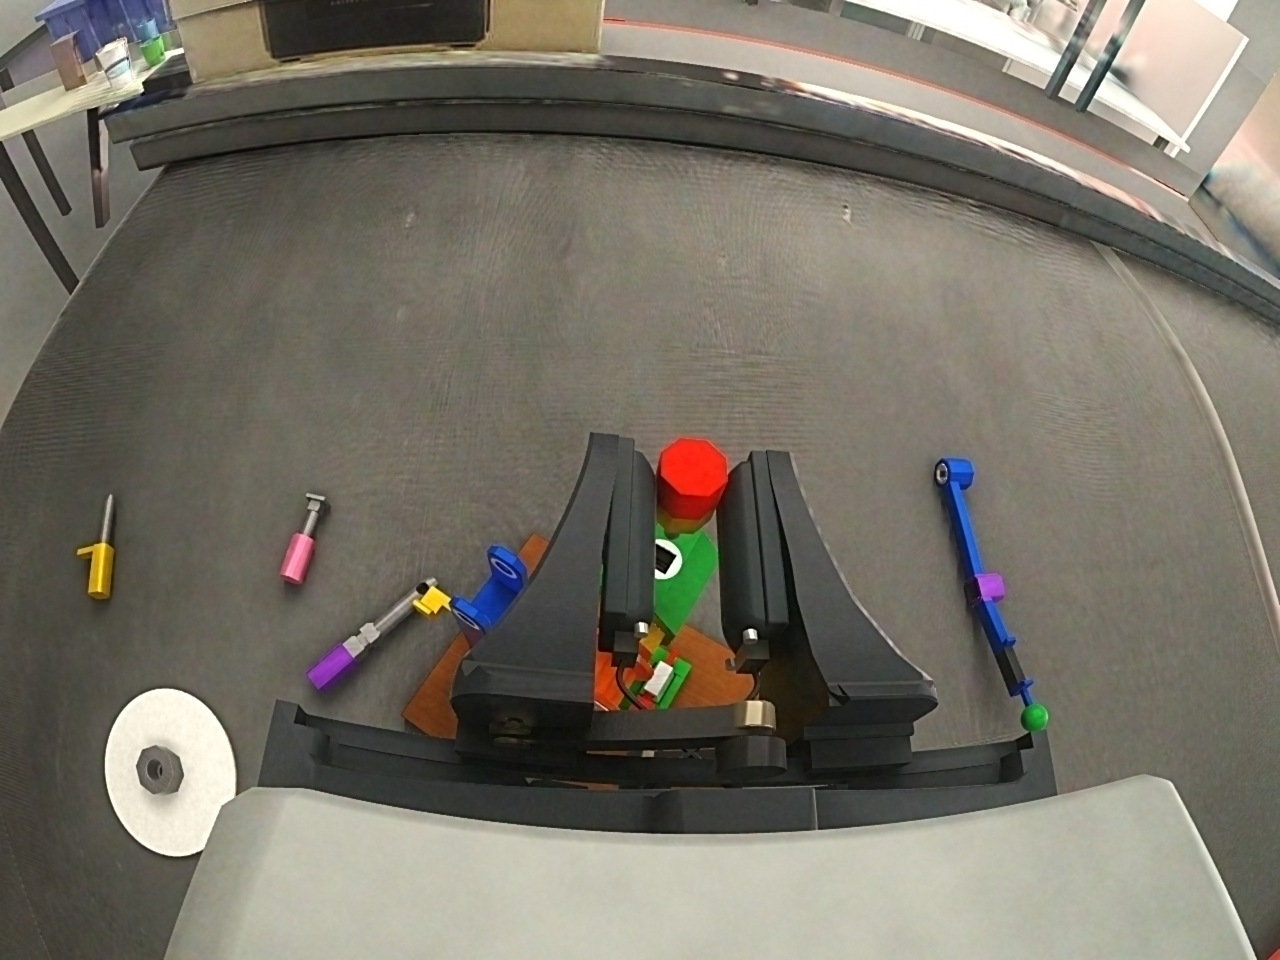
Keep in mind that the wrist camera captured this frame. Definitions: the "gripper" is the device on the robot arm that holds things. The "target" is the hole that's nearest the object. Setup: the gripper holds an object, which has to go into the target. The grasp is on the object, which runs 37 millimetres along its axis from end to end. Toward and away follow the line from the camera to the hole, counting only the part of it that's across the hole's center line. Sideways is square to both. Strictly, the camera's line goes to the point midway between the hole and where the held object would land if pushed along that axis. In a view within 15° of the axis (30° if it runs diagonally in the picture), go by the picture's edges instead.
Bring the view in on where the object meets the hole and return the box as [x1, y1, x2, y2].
[610, 470, 750, 610]
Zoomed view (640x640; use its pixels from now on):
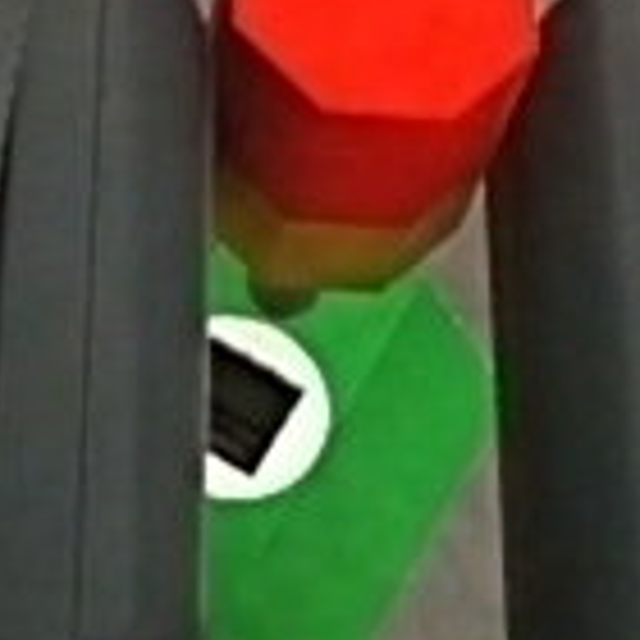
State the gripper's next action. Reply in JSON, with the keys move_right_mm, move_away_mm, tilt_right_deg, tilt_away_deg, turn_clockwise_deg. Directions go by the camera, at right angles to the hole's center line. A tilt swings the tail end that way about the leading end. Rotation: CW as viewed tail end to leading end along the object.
{"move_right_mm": 0.0, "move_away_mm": -2.8, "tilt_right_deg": 2, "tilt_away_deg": -1, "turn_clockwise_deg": 0}
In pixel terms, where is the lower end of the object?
(278, 295)
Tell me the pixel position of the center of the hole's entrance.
(232, 406)
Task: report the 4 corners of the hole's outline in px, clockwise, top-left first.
(214, 342), (299, 393), (250, 471), (164, 420)
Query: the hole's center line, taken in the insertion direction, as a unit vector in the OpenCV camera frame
[-0.12, 0.49, 0.86]
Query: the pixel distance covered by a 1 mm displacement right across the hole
15.0
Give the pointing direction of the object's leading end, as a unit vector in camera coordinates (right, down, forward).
[-0.11, 0.51, 0.85]
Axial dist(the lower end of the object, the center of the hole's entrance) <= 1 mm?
No
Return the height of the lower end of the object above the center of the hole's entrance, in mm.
12 mm
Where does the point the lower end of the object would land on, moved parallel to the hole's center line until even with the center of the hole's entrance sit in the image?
(247, 371)
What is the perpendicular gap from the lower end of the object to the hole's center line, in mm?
3 mm
